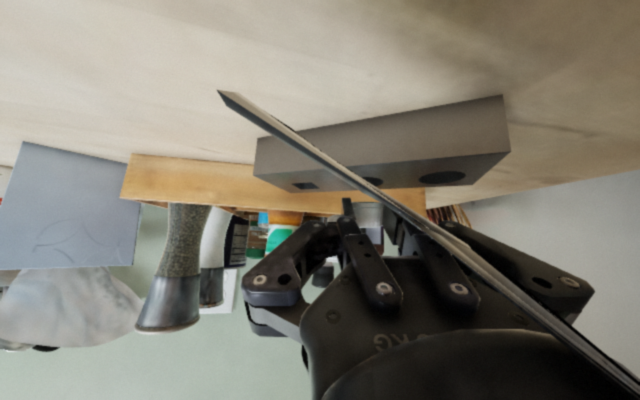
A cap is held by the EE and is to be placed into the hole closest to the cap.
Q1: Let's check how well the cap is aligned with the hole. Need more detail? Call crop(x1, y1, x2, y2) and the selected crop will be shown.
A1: crop(310, 160, 410, 260)
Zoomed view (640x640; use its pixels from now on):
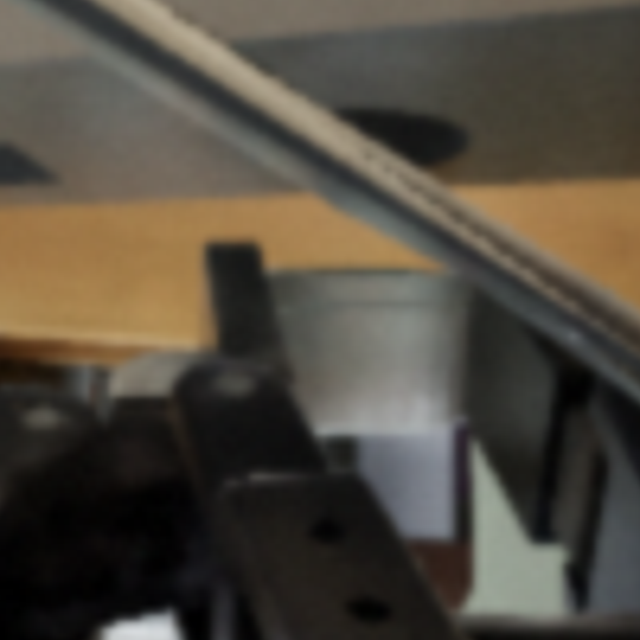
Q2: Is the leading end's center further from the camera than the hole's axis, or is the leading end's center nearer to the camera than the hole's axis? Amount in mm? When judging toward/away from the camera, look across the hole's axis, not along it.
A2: Hard to tell from this view: probably between 12 mm nearer and 1 mm further. A closer look or another angle would help.
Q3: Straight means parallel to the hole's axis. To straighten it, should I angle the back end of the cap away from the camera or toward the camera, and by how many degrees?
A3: Toward the camera, 13 degrees
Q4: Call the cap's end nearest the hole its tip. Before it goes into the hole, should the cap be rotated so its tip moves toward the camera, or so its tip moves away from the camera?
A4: It should be rotated so its tip moves away from the camera.
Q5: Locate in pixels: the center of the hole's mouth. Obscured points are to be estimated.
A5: [351, 145]
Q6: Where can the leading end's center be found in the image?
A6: [352, 271]
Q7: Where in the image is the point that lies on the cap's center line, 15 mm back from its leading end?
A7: [351, 385]
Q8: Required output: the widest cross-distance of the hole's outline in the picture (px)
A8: 233 px
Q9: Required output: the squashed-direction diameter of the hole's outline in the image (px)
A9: 66 px
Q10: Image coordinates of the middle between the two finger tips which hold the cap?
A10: [349, 309]
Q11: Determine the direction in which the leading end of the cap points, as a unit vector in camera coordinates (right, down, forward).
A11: [0.01, -1.00, -0.03]
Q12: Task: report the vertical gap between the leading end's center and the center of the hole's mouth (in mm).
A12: 19 mm
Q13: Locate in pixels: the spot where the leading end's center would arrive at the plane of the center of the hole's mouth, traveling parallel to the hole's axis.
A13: [353, 134]
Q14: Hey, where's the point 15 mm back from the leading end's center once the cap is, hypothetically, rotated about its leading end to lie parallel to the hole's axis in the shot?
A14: [351, 386]
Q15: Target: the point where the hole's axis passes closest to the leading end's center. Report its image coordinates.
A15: [350, 278]
